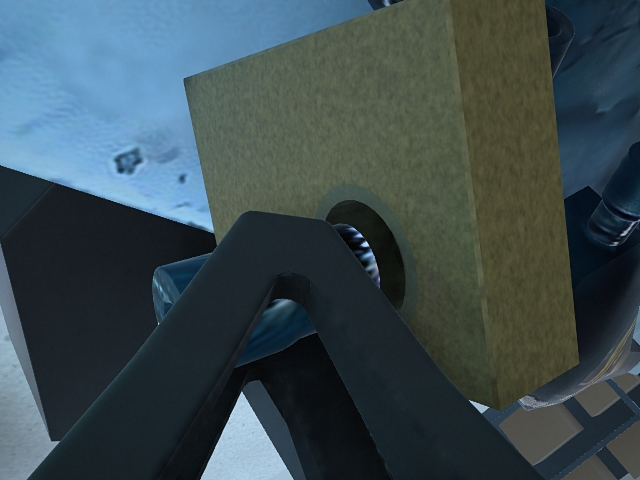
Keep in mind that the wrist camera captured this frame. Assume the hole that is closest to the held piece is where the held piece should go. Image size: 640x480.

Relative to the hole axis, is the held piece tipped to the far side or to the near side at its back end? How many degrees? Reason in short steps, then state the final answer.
If it were straight, the held piece would be seen about 55° from end-on
It's seen about 58° from end-on
Its back end leans 58 - 55 = 3° to the far side, so its leading end points to the near side
So: 3° to the far side

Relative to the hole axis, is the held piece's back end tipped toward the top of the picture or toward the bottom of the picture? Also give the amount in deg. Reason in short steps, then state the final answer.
Leading end at (352, 268)
10 mm back along its center line: (303, 284)
If it were straight, that would be at (305, 285)
The difference has a component of 1.5 px toward the top of the picture
At about 6.06 px/mm, that's 1.5 / 6.06 = 0.2 mm
Its back end leans asin(0.2 / 10) = 1° that way, so its leading end points toward the bottom of the picture
So: 1° up

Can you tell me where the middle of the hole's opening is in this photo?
(360, 263)

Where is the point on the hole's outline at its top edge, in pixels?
(339, 202)

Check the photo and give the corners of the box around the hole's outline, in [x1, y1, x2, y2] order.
[322, 200, 405, 325]

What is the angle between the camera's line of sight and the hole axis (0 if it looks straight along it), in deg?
54

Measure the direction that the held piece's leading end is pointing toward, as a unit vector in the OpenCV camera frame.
[0.84, -0.23, 0.49]

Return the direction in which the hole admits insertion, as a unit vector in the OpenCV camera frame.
[0.80, -0.25, 0.54]

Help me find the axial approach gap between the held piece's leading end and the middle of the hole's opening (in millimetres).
2.0

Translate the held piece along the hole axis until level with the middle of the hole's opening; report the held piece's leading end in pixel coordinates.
(360, 265)

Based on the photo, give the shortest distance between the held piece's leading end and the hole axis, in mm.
0.5
